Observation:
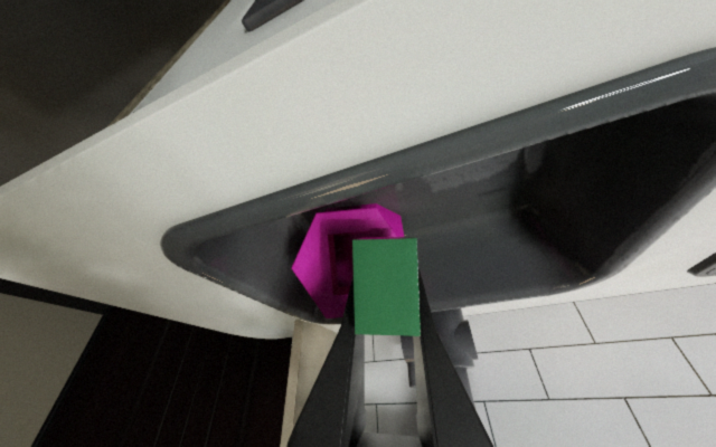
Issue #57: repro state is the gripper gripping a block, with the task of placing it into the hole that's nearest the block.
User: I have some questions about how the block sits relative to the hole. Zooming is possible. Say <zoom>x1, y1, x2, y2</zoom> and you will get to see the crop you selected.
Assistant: <zoom>330, 180, 520, 370</zoom>
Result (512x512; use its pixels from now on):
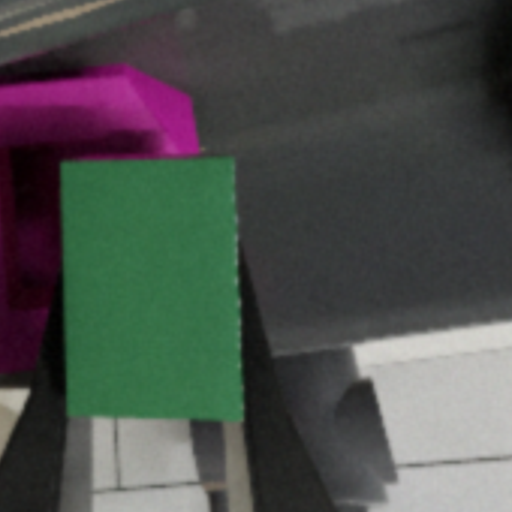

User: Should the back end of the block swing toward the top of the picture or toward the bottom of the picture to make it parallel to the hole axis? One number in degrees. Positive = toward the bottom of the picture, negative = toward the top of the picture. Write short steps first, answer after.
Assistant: Leading end at (153, 248)
30 mm back along its center line: (150, 279)
If it were straight, that would be at (160, 284)
The difference has a component of 4.2 px toward the top of the picture
At about 6.35 px/mm, that's 4.2 / 6.35 = 0.7 mm
Its back end leans asin(0.7 / 30) = 1° that way, so its leading end points toward the bottom of the picture
Final answer: 1

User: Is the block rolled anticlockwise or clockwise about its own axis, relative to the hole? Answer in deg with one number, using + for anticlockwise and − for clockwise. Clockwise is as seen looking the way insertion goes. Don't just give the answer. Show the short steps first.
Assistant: Across its leading end, its midline runs from (89, 249) to (218, 248)
Matched to the hole, that would run from (89, 253) to (218, 244)
So it's rolled about 4° clockwise
Final answer: -4

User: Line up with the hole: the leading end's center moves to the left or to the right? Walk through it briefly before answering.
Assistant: Leading end at (153, 248), hole at (56, 224)
Gap along the axis ≈ 21.9 mm
Pushed straight in, it lands at (149, 231)
Its miss has a component of 92.8 px to the right
Scale that way ≈ 4.24 px/mm
Offset = 92.8 / 4.24 = 21.9 mm
Final answer: left

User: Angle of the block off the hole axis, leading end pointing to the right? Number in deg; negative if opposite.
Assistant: 3

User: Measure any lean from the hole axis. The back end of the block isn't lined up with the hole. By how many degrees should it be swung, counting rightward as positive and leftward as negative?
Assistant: +3°
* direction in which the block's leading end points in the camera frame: [0.13, 0.03, 0.99]
